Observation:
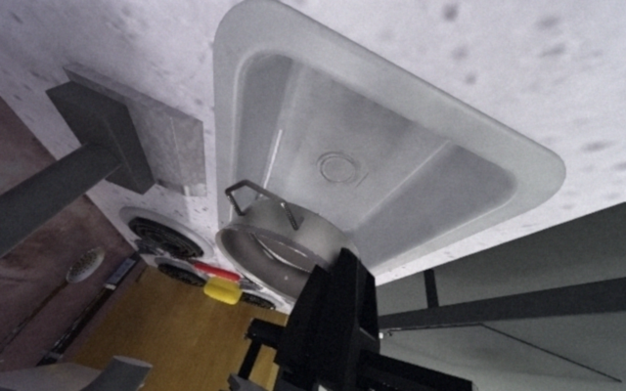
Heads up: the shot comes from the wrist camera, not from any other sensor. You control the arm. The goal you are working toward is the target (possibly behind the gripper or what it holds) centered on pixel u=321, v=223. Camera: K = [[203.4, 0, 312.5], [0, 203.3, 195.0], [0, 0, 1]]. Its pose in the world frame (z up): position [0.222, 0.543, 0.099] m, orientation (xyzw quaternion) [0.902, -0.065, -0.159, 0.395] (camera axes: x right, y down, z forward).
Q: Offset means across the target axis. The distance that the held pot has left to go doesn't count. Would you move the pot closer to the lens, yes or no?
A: No

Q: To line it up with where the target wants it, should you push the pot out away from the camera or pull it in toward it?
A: Push out

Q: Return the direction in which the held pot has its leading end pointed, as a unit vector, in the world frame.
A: [0.15, -0.06, -0.99]

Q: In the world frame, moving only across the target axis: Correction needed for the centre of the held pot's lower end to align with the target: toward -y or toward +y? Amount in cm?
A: -y, 1.4 cm

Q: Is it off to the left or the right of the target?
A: left

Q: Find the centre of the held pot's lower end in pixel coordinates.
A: (298, 242)

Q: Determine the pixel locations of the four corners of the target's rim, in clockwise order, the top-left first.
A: (241, 28), (546, 187), (345, 283), (228, 237)

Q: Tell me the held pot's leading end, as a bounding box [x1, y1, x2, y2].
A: [244, 197, 360, 276]

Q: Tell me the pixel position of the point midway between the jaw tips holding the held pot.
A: (348, 258)

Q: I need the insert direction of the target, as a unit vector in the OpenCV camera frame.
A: [0.23, -0.73, 0.64]

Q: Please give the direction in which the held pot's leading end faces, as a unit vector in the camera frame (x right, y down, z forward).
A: [0.39, -0.68, 0.62]

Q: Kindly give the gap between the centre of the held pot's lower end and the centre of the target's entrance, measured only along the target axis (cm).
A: 2.8 cm

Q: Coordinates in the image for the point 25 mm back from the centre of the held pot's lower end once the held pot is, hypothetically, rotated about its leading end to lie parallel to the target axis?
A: (288, 276)

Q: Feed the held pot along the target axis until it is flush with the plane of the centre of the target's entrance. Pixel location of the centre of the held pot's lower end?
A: (308, 212)

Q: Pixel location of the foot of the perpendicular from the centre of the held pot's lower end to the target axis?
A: (313, 253)
